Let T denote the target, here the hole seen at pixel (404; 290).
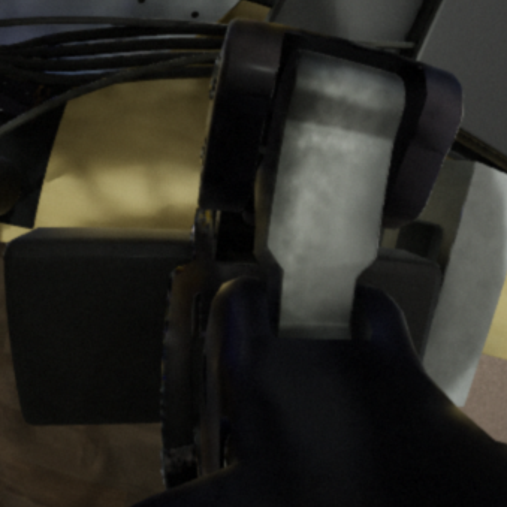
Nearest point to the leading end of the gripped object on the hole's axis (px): (399, 289)
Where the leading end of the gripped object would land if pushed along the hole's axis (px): (416, 328)
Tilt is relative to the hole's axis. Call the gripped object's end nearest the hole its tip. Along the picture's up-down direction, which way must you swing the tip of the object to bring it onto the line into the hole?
Downward
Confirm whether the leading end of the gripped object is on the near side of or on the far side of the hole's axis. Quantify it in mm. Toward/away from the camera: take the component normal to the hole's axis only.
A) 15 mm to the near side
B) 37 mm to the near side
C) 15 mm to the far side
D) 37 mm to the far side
A
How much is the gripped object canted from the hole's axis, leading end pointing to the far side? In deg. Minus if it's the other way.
0
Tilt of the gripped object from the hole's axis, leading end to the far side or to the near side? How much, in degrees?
0°
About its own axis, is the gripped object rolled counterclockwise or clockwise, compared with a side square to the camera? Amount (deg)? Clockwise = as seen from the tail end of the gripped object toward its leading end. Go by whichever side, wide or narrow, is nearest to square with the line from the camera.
19° clockwise
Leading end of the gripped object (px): (411, 328)
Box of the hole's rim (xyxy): [370, 215, 445, 373]
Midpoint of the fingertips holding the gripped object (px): (225, 324)
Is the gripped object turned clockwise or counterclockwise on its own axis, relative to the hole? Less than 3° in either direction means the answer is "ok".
ok
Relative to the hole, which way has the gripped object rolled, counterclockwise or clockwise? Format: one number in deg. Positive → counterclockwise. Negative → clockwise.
0
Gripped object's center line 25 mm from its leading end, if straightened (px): (361, 323)
